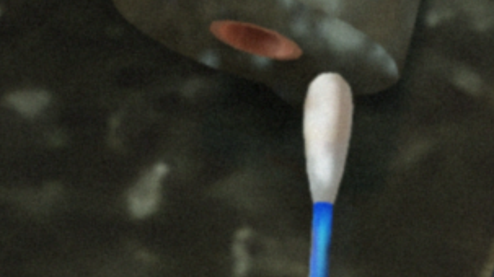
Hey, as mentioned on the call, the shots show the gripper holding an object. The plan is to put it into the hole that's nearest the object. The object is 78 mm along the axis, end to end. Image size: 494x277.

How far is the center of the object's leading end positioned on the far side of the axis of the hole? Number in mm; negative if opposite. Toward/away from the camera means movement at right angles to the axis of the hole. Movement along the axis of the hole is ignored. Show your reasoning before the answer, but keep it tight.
Leading end at (330, 74), hole at (255, 40)
Gap along the axis ≈ 3.0 mm
Pushed straight in, it lands at (336, 52)
Its miss has a component of 11.6 px closer to the camera
Scale that way ≈ 2.43 px/mm
Offset = 11.6 / 2.43 = 4.8 mm
Final answer: -4.8

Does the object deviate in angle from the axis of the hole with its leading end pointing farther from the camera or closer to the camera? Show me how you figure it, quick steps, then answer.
If it were straight, the object would be seen about 73° from end-on
It's seen about 67° from end-on
Its back end leans 73 - 67 = 6° closer to the camera, so its leading end points farther from the camera
Final answer: Farther

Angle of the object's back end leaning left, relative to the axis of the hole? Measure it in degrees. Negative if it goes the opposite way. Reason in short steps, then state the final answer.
Leading end at (330, 74)
20 mm back along its center line: (322, 233)
If it were straight, that would be at (286, 231)
The difference has a component of 33.7 px right
At about 8.56 px/mm, that's 33.7 / 8.56 = 3.9 mm
Its back end leans asin(3.9 / 20) = 11° that way, so its leading end points left
Final answer: -11
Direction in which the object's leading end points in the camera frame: [0.02, -0.92, 0.40]
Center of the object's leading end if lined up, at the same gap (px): (249, 62)
